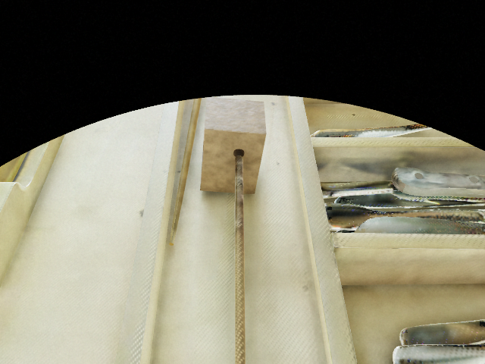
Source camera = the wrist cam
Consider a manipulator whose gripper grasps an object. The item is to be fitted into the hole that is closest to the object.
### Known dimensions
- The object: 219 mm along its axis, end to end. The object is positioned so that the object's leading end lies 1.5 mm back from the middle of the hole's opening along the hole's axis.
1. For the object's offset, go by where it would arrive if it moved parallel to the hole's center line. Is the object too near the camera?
No
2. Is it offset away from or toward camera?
Away
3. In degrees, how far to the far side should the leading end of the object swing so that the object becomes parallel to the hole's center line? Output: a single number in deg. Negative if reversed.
-1
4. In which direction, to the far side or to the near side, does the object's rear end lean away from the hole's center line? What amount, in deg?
near side, 1°
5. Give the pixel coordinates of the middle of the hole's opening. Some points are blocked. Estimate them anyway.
(238, 153)
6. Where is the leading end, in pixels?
(238, 157)
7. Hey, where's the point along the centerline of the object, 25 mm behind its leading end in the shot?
(239, 184)
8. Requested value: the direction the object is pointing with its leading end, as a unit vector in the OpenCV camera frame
[-0.01, -0.69, 0.72]
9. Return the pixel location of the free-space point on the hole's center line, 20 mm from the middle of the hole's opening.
(239, 174)
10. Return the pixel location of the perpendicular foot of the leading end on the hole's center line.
(238, 154)
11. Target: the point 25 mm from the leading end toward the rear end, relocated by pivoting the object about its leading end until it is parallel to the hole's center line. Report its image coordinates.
(239, 184)
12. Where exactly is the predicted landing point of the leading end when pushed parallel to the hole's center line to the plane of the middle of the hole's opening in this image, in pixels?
(238, 156)
